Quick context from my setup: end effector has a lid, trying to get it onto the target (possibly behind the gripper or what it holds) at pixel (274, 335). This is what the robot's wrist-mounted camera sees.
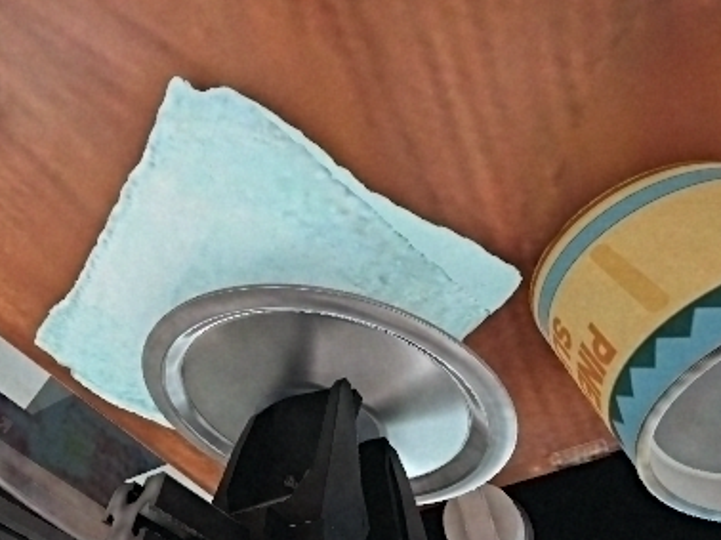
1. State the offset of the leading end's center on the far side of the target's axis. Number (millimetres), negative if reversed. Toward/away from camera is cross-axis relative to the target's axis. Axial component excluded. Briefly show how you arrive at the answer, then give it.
Leading end at (318, 412), target at (274, 335)
Gap along the axis ≈ 18.8 mm
Pushed straight on, it lands at (319, 364)
Its miss has a component of 25.2 px to the far side
Scale that way ≈ 2.37 px/mm
Offset = 25.2 / 2.37 = 10.6 mm
Answer: 10.6
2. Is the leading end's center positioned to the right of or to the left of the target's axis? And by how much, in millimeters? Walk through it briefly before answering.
Leading end at (318, 412), target at (274, 335)
Gap along the axis ≈ 18.8 mm
Pushed straight on, it lands at (319, 364)
Its miss has a component of 47.5 px right
Scale that way ≈ 3.19 px/mm
Offset = 47.5 / 3.19 = 14.9 mm
Answer: right, 14.9 mm
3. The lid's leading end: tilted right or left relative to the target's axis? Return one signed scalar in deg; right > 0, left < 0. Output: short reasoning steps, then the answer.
Leading end at (318, 412)
10 mm back along its center line: (311, 446)
If it were straight, that would be at (318, 444)
The difference has a component of 6.6 px left
At about 3.8 px/mm, that's 6.6 / 3.8 = 1.7 mm
Its rear end leans asin(1.7 / 10) = 10° that way, so its leading end points right
Answer: 10
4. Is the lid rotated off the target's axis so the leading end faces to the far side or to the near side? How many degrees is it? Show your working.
Leading end at (318, 412)
10 mm back along its center line: (311, 446)
If it were straight, that would be at (318, 444)
The difference has a component of 3.5 px to the far side
At about 2.37 px/mm, that's 3.5 / 2.37 = 1.5 mm
Its rear end leans asin(1.5 / 10) = 9° that way, so its leading end points to the near side
Answer: near side, 9°
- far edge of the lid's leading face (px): (311, 477)
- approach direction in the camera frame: [0.01, -0.54, 0.84]
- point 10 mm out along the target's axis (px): (270, 359)
